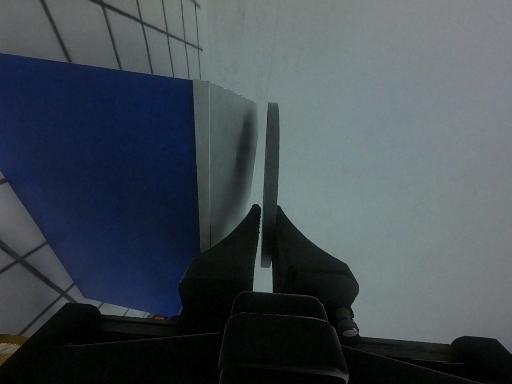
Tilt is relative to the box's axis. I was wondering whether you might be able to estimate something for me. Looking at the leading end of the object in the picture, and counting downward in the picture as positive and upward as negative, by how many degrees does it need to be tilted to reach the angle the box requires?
-7°
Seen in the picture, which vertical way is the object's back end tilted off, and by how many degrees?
Up, 7°
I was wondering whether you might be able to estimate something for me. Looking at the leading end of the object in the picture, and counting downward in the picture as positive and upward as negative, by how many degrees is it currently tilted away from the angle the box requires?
+7°
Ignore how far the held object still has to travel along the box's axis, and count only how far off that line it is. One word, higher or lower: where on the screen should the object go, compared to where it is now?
lower
